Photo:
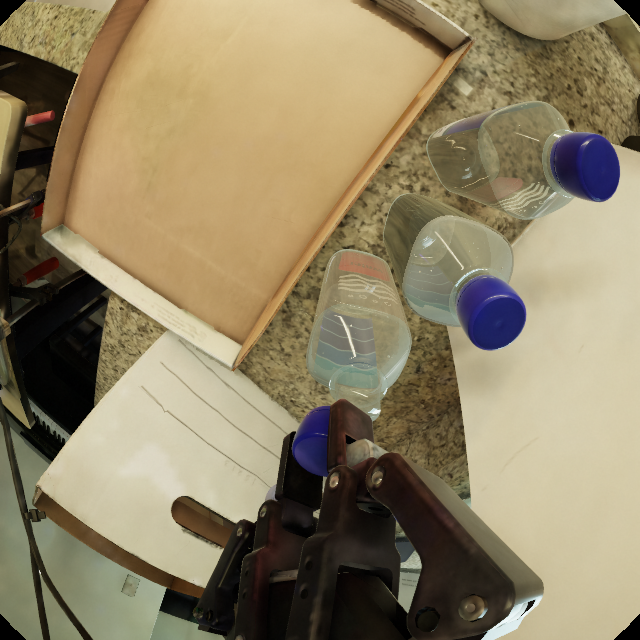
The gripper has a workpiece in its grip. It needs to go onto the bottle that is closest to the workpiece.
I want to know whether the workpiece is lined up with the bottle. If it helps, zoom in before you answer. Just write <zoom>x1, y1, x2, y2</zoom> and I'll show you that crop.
<zoom>220, 360, 400, 540</zoom>
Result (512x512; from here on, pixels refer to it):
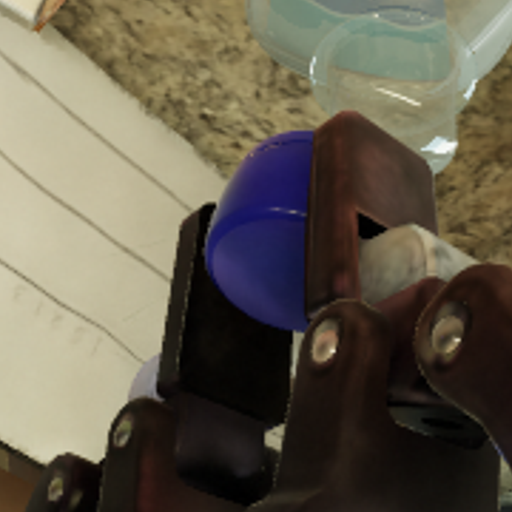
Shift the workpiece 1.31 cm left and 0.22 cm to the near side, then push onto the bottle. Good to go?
No. That move goes the wrong way. Tilt the workpiece's rear end 7° right and 10° to the far side, pivoting on its leading end. Shift the workpiece 1.31 cm right and 0.22 cm to the near side. Then slide it straight on.
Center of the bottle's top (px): [393, 146]
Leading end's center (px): [317, 191]
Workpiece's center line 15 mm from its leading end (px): [299, 250]
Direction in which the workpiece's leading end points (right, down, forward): [0.22, -0.34, 0.91]
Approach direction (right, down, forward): [0.09, -0.50, 0.86]
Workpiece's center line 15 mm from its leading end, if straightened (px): [311, 260]
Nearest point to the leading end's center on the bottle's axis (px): [393, 186]
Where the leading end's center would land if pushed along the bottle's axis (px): [320, 152]
